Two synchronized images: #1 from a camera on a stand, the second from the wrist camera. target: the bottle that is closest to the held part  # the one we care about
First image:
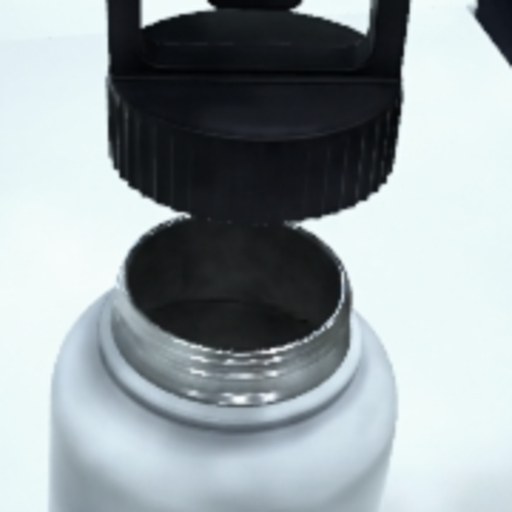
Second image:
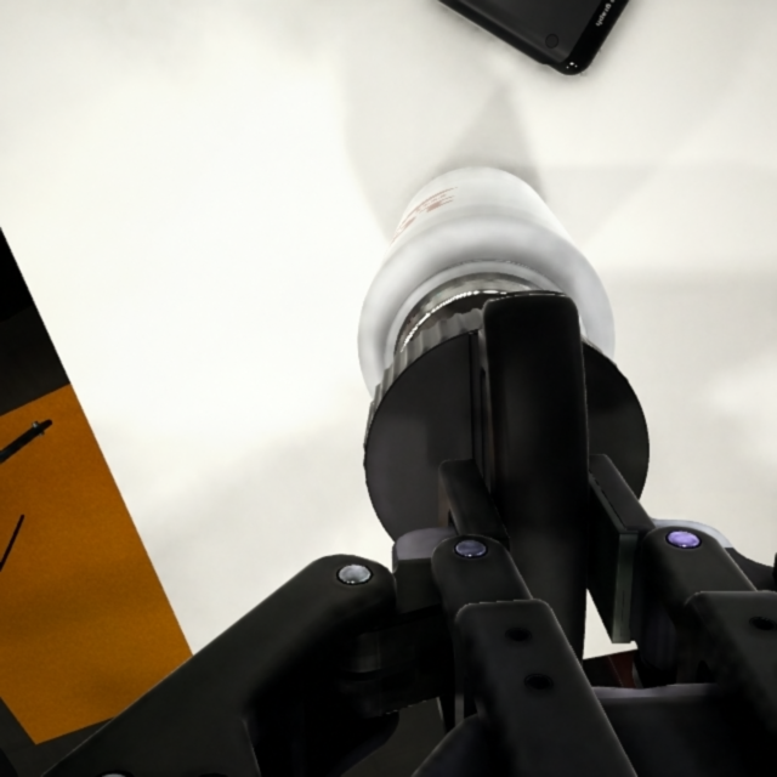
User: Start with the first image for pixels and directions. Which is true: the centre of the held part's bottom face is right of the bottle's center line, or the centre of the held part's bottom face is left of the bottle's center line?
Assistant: Right
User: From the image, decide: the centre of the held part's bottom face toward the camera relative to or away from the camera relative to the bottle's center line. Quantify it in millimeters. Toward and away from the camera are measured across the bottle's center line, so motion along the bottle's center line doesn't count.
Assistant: Away, 1 mm
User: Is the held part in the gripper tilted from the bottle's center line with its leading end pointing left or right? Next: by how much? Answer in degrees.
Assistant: Right, 2 deg
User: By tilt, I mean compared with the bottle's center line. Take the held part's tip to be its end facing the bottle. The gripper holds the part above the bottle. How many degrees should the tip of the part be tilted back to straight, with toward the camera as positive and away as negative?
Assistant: -5°
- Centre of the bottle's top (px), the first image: (235, 277)
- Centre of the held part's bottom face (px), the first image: (251, 151)
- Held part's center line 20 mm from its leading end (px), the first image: (255, 76)
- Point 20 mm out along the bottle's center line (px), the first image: (241, 213)
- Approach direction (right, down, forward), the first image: [-0.08, 0.85, 0.52]
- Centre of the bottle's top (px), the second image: (488, 379)
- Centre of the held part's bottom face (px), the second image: (494, 431)
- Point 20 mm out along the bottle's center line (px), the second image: (490, 402)
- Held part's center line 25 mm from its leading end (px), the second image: (509, 469)
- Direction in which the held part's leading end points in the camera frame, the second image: [-0.01, -0.31, 0.95]
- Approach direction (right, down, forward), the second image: [0.08, -0.34, 0.94]
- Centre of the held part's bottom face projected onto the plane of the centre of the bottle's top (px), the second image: (489, 383)
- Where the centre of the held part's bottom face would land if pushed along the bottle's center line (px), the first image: (240, 275)
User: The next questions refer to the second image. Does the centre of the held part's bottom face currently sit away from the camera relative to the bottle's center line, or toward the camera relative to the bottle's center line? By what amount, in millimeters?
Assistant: Away, 1 mm
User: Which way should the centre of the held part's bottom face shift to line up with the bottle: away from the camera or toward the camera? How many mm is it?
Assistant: Toward, 1 mm
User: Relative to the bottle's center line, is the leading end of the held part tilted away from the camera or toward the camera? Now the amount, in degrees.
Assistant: Away, 1 deg
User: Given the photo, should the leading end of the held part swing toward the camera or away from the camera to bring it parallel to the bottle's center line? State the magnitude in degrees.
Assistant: Toward, 1 deg
